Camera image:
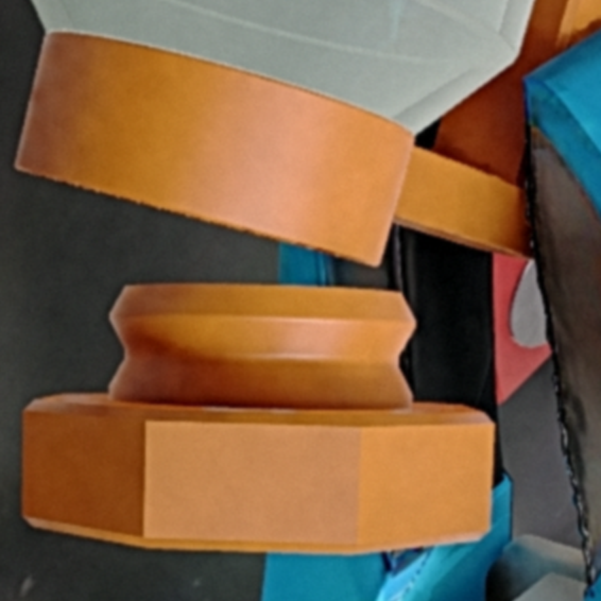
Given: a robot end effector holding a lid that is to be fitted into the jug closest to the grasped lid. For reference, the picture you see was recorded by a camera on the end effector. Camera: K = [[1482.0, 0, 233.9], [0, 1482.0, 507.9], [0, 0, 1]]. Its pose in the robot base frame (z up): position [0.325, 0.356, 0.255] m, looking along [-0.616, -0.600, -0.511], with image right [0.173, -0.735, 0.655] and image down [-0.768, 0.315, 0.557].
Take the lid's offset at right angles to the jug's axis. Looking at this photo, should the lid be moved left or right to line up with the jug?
It should be moved left.

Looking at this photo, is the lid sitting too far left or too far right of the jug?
It's sitting too far right.

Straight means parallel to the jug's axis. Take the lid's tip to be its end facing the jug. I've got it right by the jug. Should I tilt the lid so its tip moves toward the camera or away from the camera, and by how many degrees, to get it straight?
Tip toward the camera, 4°

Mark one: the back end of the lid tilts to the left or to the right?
right

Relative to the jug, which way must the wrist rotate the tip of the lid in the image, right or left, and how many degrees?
Right, 13 degrees

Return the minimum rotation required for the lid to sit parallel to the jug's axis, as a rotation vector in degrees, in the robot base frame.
[-6, -12, -5]

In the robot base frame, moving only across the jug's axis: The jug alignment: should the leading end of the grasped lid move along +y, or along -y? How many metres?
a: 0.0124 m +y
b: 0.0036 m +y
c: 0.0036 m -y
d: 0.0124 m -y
c

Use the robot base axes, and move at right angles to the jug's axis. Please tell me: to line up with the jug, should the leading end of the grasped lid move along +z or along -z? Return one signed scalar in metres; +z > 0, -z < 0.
-0.0147

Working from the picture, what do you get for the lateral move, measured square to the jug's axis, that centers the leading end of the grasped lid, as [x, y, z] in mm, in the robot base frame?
[-6.0, -3.6, -14.7]

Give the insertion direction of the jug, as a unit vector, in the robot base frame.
[0.88, -0.38, -0.27]
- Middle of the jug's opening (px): (198, 218)
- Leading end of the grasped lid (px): (263, 290)
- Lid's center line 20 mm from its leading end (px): (257, 492)
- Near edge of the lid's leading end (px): (266, 284)
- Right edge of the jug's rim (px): (340, 256)
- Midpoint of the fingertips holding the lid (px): (252, 468)
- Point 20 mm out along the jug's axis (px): (151, 398)
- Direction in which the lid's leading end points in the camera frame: [0.03, -0.99, -0.11]
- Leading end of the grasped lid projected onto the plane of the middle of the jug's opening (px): (276, 239)
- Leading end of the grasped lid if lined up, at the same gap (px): (185, 265)
